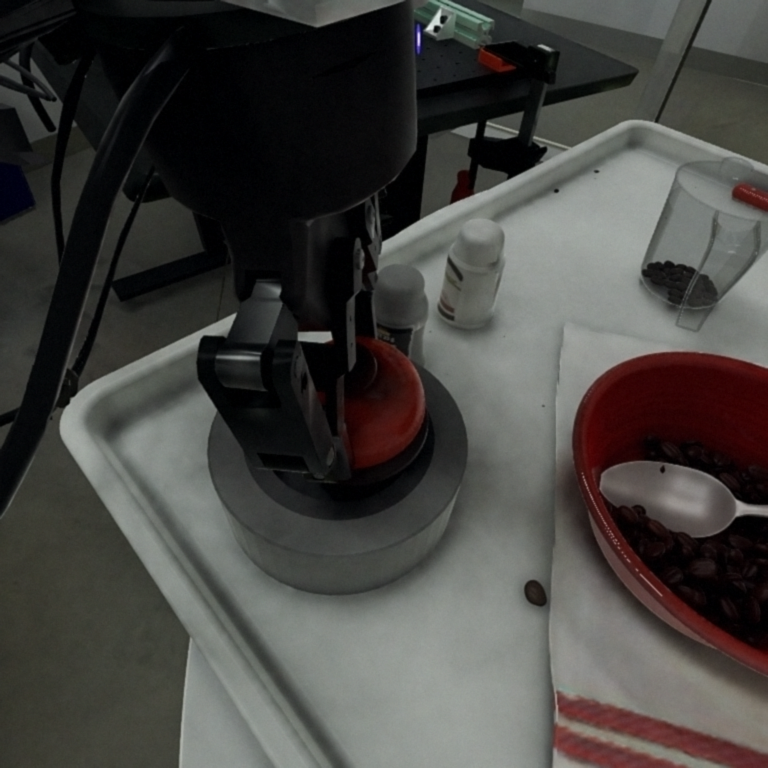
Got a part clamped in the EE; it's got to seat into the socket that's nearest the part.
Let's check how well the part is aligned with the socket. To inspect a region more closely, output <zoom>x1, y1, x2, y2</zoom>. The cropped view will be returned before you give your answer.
<zoom>220, 300, 540, 620</zoom>
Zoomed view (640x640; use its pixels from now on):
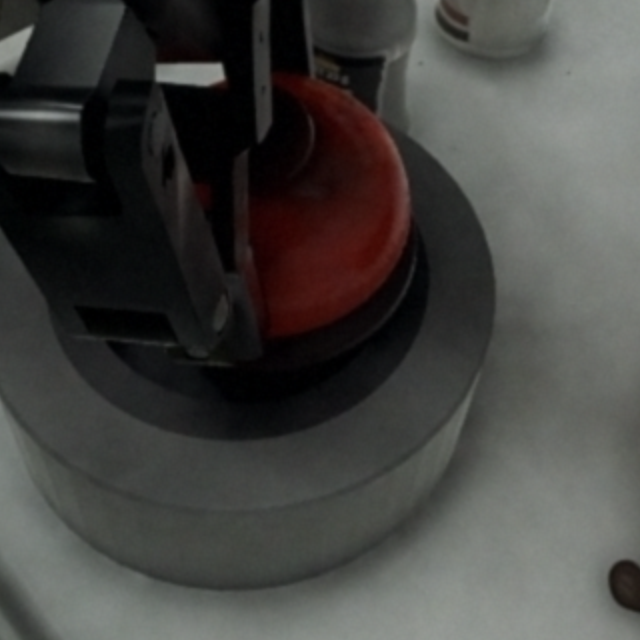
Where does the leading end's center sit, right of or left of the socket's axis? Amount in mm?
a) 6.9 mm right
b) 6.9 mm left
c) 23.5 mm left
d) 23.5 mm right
a
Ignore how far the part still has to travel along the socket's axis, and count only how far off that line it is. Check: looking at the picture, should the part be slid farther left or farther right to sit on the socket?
Farther left
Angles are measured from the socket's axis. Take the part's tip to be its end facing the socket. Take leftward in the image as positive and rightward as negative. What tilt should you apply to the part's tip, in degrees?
2.5°
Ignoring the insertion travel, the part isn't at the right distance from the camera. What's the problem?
It's too far from the camera.
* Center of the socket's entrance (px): (240, 263)
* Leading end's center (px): (268, 241)
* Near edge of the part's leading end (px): (270, 372)
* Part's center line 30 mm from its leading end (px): (264, 162)
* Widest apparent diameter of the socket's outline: 308 px
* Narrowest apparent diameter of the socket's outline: 252 px
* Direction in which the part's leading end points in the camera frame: [-0.01, 0.64, 0.77]
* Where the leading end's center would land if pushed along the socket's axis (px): (268, 249)
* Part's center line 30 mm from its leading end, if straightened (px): (269, 161)
